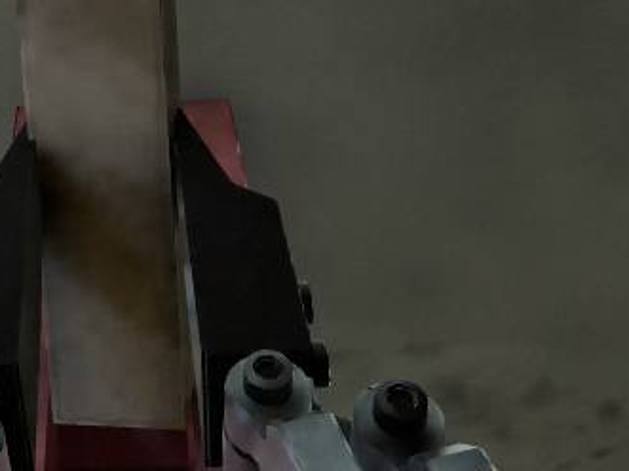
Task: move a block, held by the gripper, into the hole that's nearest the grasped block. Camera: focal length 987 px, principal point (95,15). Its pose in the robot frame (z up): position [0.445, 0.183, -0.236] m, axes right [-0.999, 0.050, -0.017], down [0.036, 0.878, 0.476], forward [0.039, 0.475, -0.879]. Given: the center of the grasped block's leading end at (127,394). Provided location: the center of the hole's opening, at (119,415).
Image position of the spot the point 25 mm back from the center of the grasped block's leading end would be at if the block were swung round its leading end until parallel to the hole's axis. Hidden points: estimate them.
(122,288)
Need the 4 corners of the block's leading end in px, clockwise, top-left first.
(75,362), (196,367), (186,431), (52,424)
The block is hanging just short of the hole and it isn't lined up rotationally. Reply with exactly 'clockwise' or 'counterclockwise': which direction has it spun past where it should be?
clockwise
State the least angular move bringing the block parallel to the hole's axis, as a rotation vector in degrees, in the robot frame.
[-17, 0, -2]
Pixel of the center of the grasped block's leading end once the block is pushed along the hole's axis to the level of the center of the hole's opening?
(128,412)
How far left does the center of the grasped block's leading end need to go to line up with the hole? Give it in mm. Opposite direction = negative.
2
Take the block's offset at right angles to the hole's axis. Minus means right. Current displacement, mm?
-2 mm
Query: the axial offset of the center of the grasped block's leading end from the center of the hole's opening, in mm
4
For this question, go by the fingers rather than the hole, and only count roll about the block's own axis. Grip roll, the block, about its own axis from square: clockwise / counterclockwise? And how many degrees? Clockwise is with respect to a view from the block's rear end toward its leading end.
10 degrees clockwise
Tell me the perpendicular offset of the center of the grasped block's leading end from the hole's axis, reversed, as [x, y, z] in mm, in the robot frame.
[1.6, 0.0, 0.7]
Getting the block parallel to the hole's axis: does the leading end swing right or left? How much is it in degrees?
1 degree left
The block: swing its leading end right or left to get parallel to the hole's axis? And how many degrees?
1 degree left
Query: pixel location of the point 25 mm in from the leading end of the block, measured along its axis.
(117,262)
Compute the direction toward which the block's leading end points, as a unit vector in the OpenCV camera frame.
[0.07, 0.98, 0.20]
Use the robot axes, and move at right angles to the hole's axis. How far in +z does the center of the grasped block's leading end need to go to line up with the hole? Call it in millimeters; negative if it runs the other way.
1
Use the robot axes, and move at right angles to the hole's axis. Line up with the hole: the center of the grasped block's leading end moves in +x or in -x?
+x
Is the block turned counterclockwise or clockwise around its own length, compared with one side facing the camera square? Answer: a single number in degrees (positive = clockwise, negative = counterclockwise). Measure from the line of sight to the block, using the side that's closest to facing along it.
11
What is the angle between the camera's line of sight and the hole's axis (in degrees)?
39
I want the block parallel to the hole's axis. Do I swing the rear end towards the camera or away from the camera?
towards
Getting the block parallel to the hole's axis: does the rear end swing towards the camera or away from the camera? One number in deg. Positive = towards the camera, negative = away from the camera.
17
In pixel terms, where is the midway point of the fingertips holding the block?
(105,116)
